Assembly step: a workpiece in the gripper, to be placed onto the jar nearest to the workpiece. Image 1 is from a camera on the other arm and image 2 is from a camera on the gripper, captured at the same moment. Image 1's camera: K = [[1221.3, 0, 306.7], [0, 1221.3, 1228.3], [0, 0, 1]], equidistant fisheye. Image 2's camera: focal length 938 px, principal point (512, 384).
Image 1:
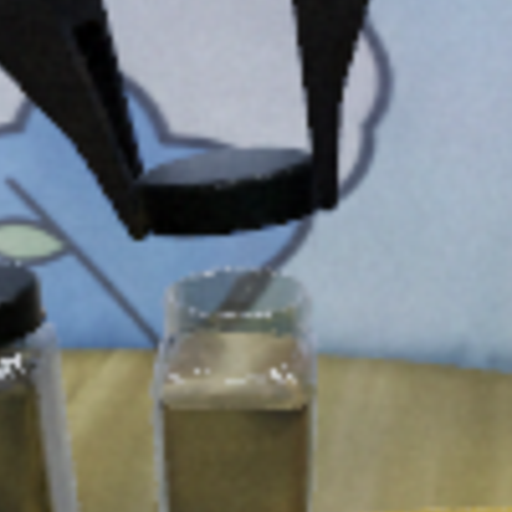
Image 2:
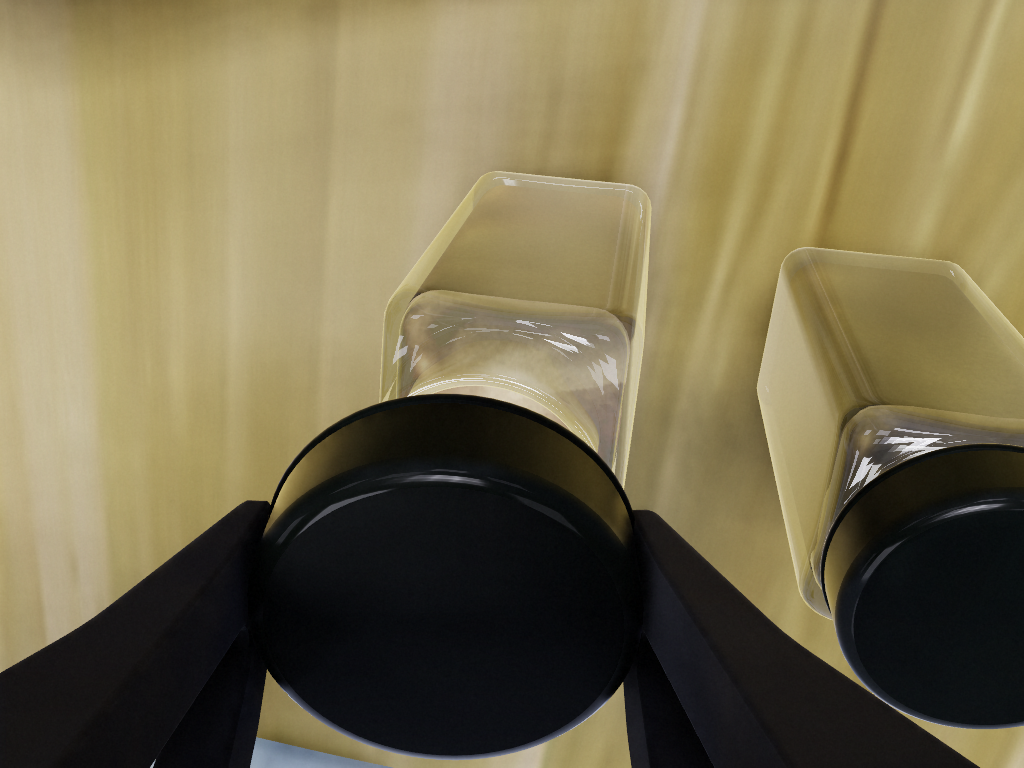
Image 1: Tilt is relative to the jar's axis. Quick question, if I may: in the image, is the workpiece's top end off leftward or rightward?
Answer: It is off 7° leftward.

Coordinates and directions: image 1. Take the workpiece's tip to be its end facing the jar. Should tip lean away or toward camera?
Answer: away

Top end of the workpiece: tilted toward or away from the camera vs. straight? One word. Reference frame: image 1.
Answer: away

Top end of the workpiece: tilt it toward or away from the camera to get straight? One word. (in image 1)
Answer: toward

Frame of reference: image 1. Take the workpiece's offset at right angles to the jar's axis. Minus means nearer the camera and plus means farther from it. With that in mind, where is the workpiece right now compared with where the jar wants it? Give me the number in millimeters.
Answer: -6.7 mm

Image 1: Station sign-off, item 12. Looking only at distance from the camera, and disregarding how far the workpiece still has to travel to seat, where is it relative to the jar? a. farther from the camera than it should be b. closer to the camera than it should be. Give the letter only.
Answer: b

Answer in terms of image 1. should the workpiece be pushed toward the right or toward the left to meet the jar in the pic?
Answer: toward the right
